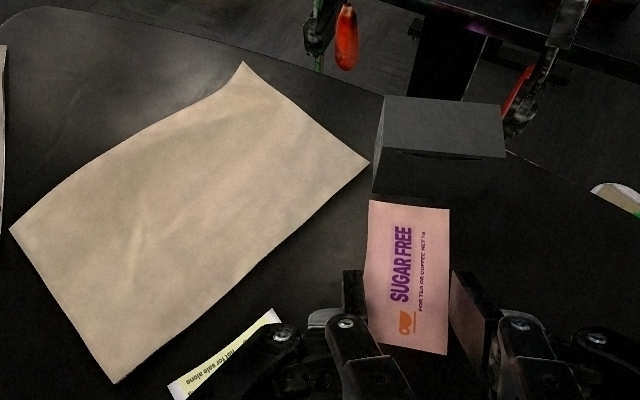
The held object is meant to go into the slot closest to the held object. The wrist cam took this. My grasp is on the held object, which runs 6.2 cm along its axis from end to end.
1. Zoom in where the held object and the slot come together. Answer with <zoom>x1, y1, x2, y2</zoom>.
<zoom>250, 90, 560, 400</zoom>
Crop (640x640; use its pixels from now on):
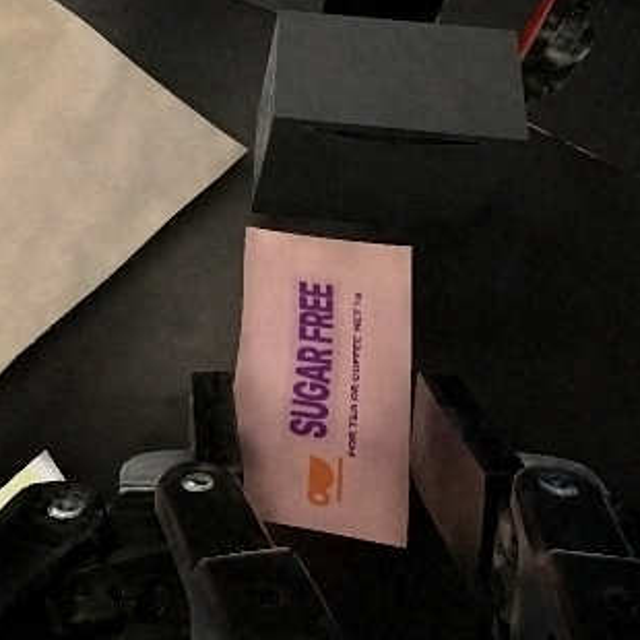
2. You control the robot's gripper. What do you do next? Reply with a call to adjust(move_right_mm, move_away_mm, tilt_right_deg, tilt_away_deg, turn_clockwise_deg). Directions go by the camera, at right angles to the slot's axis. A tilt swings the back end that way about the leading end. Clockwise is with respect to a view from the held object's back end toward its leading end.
adjust(14.2, -1.3, 2, -1, 0)
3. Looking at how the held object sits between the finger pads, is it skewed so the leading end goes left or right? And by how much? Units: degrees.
7° right
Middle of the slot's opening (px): (393, 139)
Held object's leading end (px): (327, 237)
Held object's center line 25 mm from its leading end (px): (322, 346)
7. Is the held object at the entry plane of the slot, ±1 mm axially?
No
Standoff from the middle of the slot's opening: 24 mm
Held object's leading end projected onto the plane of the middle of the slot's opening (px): (329, 144)
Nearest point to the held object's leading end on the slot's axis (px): (396, 234)
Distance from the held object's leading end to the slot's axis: 14 mm
